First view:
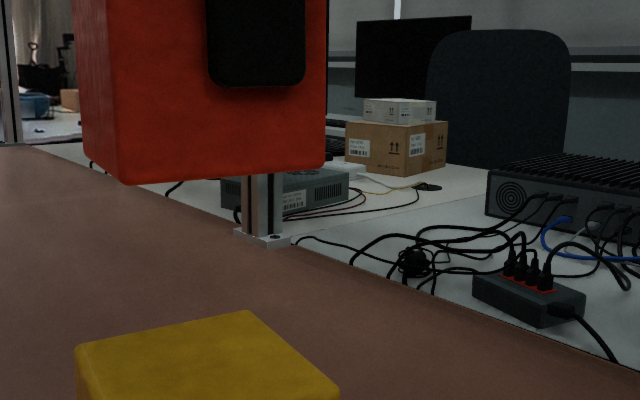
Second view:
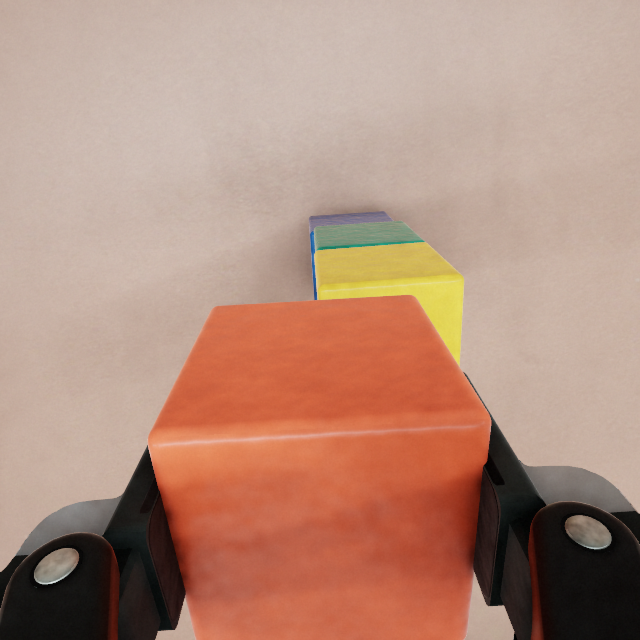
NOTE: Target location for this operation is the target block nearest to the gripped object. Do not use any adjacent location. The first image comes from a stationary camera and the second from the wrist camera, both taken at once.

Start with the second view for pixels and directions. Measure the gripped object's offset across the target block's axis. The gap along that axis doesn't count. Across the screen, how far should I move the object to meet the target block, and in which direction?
24.7 mm to the right

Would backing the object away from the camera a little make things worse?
No

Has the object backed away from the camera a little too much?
No
